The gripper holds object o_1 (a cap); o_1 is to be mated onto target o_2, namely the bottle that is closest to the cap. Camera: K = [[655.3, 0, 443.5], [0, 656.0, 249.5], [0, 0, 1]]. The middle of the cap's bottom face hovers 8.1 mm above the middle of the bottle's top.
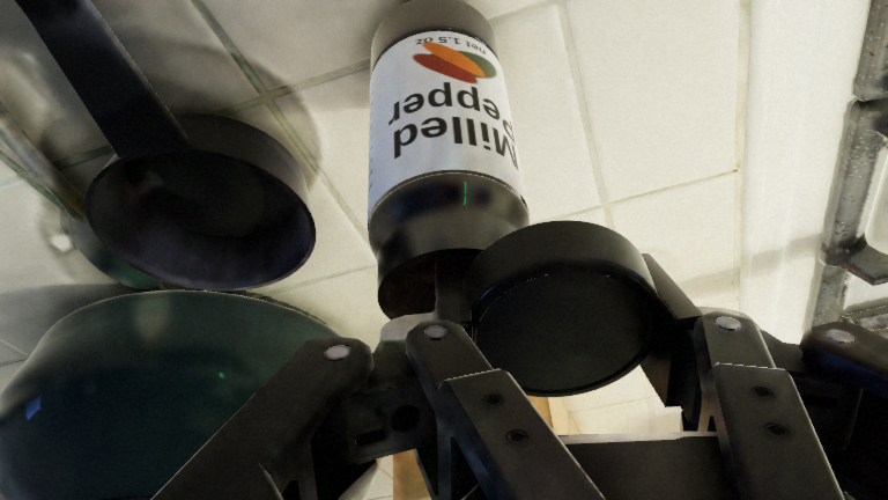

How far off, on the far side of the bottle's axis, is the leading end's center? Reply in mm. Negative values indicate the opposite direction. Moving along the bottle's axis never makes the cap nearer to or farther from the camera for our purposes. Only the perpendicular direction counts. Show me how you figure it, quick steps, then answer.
Leading end at [553, 293], bottle at [454, 295]
Gap along the axis ≈ 8.1 mm
Pushed straight on, it lands at [547, 266]
Its miss has a component of 17.1 px nearer to the camera
Scale that way ≈ 2.29 px/mm
Offset = 17.1 / 2.29 = 7.5 mm
Answer: -7.5
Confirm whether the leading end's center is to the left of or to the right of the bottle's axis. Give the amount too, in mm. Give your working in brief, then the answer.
Leading end at [553, 293], bottle at [454, 295]
Gap along the axis ≈ 8.1 mm
Pushed straight on, it lands at [547, 266]
Its miss has a component of 96.2 px to the right
Scale that way ≈ 4.0 px/mm
Offset = 96.2 / 4.0 = 24.0 mm
Answer: 24.0 mm right
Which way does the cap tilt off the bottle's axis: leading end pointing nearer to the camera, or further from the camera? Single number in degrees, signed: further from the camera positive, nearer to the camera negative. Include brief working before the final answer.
Leading end at [553, 293]
10 mm back along its center line: [559, 324]
If it were straight, that would be at [560, 330]
The difference has a component of 4.7 px nearer to the camera
At about 2.26 px/mm, that's 4.7 / 2.26 = 2.1 mm
Its rear end leans asin(2.1 / 10) = 12° that way, so its leading end points further from the camera
Answer: +12
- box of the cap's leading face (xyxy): [459, 219, 647, 355]
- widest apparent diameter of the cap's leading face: 190 px
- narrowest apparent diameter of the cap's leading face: 134 px
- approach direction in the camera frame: [-0.06, -0.79, 0.62]
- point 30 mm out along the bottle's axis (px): [463, 404]
